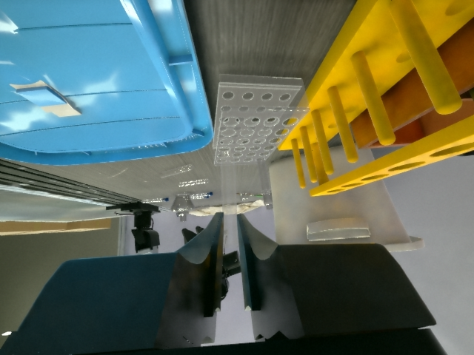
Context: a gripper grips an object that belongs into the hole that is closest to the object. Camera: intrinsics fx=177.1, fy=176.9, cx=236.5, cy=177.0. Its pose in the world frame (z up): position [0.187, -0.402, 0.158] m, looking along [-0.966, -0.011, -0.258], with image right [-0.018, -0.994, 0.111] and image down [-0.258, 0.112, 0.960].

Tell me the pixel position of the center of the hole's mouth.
[231, 122]

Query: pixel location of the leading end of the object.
[227, 150]

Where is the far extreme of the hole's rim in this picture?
[231, 126]

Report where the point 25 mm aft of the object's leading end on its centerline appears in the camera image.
[228, 180]

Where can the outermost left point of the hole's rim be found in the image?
[223, 123]

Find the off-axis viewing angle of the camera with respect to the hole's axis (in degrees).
58

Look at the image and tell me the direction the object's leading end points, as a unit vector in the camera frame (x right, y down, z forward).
[-0.04, -0.99, 0.09]

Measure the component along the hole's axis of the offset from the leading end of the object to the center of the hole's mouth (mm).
26

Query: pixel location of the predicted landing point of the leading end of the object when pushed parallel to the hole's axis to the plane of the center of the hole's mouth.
[224, 123]

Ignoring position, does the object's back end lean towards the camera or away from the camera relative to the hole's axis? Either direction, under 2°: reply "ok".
Away

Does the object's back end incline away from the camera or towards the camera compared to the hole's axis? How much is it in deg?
10° away

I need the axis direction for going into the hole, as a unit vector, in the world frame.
[0.00, 0.00, -1.00]

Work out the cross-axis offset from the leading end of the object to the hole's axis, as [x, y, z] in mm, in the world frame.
[0.2, -6.2, 0.0]

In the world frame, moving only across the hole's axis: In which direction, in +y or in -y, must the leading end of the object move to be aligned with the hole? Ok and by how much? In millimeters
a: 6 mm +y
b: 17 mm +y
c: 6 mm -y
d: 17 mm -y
c

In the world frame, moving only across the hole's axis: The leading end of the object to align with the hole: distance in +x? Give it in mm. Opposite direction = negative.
0

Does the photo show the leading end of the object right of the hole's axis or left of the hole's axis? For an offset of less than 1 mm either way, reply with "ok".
Left

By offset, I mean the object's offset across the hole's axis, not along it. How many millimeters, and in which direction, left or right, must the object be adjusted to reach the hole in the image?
6 mm, right

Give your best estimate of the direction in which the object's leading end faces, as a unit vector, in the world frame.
[0.17, -0.07, -0.98]

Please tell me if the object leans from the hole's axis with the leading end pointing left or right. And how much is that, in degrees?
4° right

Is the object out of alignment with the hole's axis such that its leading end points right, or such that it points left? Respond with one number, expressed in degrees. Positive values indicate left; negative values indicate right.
-4
